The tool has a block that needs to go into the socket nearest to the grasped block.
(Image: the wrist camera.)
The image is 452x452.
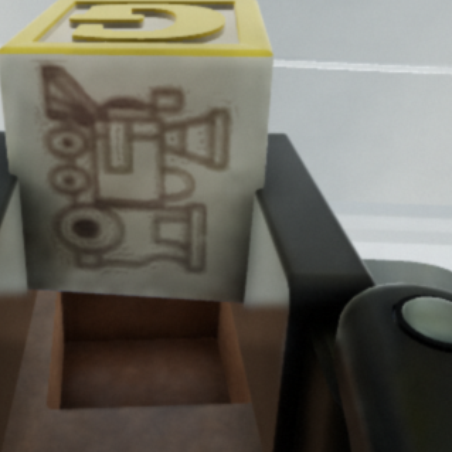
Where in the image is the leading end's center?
(147, 234)
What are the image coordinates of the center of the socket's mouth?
(147, 325)
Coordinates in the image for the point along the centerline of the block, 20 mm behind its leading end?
(146, 100)
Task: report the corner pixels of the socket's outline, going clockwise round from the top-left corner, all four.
(58, 266), (223, 261), (262, 403), (46, 409)
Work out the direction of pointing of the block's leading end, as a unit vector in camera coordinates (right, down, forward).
[0.02, 0.91, 0.42]
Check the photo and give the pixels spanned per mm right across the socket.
6.4
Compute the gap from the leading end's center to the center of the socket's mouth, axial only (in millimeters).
18
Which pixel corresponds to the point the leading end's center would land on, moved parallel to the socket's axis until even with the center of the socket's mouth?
(145, 327)
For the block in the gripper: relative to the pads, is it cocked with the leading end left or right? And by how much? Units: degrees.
2° right
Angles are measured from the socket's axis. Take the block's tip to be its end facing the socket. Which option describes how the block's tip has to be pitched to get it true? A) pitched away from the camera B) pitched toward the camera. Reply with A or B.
A
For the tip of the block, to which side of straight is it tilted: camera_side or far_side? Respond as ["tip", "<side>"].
["tip", "camera_side"]
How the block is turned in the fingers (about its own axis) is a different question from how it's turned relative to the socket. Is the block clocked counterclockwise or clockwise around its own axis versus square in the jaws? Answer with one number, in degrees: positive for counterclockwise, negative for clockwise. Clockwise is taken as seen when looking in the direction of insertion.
-7
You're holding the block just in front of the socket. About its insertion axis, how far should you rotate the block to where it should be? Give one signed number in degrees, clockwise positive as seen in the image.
-10°
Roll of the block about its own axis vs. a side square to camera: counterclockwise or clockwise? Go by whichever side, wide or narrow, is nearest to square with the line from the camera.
Clockwise
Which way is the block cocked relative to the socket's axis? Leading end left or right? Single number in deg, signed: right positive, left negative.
1
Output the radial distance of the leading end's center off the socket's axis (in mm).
1
